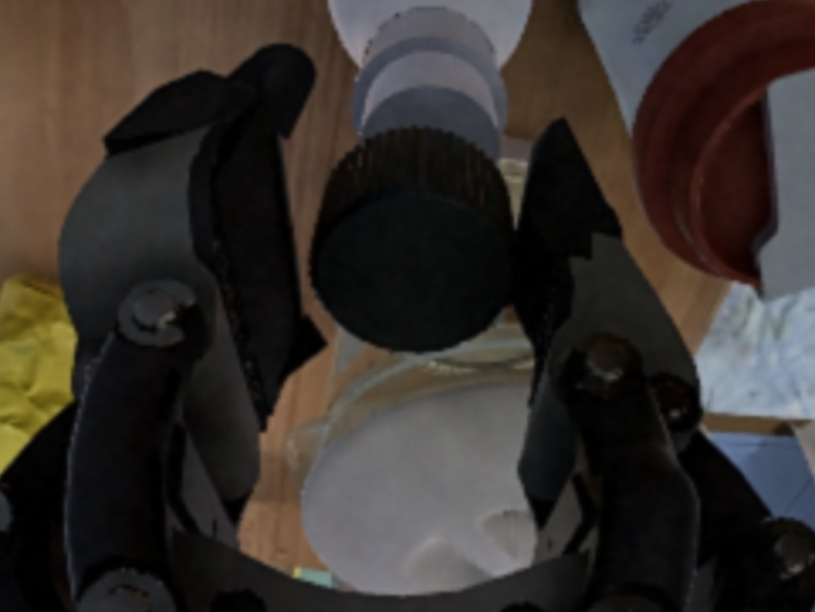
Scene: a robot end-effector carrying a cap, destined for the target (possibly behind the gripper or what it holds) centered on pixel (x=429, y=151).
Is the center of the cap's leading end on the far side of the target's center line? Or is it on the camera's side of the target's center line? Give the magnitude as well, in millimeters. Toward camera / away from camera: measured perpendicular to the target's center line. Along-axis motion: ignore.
far side, 3 mm
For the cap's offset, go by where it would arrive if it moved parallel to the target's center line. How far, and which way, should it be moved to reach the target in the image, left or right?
2 mm right
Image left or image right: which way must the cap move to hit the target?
Image right
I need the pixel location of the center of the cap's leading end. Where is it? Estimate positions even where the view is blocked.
(416, 210)
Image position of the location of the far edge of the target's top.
(427, 212)
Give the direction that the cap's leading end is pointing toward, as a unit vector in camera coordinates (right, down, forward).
[0.05, -0.48, 0.87]
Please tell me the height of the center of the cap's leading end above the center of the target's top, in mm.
16 mm
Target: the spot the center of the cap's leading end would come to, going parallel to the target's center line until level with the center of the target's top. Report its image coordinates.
(418, 165)
